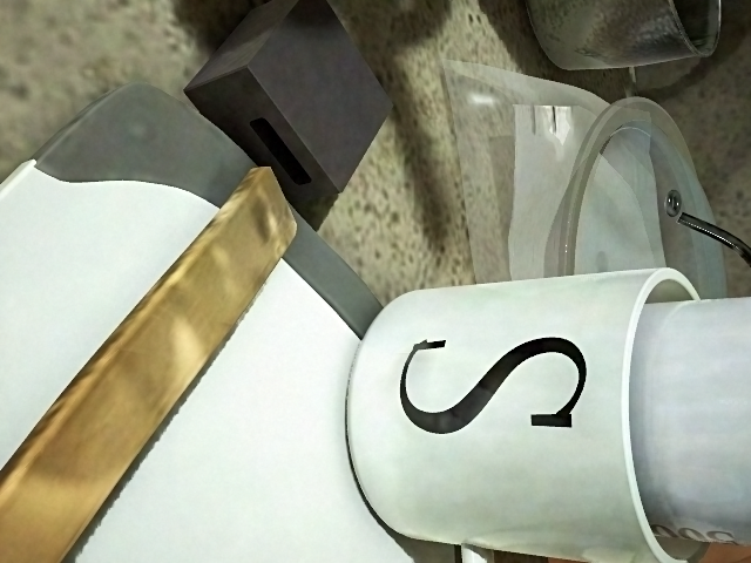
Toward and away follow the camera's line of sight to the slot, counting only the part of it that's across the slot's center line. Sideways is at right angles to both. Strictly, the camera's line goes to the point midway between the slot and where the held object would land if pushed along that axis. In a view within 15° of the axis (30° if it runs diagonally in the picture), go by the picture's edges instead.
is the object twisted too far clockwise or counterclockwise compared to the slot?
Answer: clockwise

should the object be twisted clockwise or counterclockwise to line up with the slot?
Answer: counterclockwise

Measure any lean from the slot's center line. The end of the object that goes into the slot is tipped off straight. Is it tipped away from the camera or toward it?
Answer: away

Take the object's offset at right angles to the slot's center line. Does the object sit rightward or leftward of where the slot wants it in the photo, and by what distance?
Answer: Rightward, 6.8 mm

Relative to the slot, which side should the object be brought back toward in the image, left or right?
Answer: Left

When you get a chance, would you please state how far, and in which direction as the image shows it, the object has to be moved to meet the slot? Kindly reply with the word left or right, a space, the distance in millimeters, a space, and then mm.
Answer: left 6.8 mm

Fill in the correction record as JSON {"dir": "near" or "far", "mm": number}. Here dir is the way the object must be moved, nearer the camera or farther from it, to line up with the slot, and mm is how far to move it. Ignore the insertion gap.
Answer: {"dir": "near", "mm": 5.0}
